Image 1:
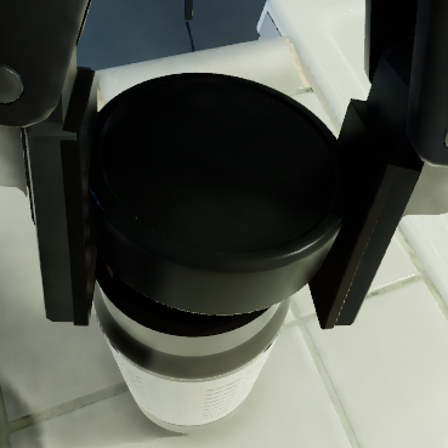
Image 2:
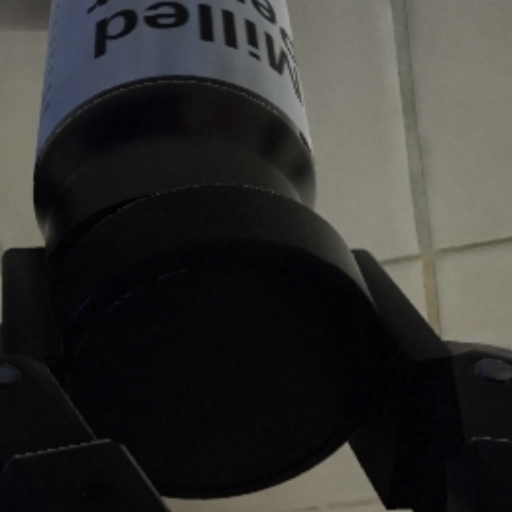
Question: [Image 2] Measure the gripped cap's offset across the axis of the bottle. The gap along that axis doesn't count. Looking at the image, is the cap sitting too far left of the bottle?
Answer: No
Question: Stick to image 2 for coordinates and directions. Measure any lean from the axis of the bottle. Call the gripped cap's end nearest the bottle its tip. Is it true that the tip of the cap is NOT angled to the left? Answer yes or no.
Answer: no
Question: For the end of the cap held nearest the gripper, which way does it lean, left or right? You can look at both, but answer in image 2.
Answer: right
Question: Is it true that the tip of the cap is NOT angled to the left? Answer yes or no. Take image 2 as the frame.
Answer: no
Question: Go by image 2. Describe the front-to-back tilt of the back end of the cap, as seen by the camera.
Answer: Leaning toward the camera
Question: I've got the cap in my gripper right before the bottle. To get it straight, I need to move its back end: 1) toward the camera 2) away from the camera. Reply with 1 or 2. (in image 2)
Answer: 2
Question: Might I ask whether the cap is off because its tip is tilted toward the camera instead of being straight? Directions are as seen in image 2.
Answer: No
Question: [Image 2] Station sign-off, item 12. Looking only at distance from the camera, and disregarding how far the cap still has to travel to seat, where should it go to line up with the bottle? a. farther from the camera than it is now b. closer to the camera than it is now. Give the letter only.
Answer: a
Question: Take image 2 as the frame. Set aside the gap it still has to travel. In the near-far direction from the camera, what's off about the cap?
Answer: It's too near the camera.
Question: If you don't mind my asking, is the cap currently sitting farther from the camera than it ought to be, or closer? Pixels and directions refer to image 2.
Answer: closer
